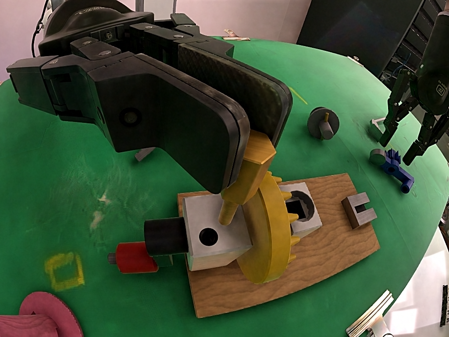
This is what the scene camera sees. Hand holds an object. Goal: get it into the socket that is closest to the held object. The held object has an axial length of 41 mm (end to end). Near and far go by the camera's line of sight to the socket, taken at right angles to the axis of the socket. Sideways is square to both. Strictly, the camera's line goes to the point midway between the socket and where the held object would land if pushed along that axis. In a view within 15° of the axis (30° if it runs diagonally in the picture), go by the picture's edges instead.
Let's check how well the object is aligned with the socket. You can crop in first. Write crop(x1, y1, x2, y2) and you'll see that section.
crop(180, 160, 280, 260)
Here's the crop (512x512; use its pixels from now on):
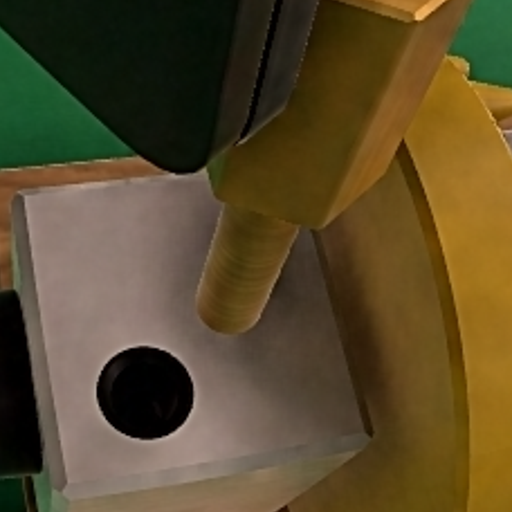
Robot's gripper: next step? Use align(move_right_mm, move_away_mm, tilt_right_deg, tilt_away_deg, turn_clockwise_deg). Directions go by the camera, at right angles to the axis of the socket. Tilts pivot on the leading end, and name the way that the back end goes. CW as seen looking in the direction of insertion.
align(-3.0, -5.7, 3, -3, 0)
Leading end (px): (227, 307)
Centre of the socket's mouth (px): (145, 392)
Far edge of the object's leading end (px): (239, 280)
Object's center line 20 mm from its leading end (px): (277, 171)
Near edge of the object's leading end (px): (214, 335)
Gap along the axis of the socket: 10.3 mm
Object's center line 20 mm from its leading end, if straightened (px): (286, 189)
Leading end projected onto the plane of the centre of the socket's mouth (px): (206, 348)
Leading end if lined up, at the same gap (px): (159, 356)
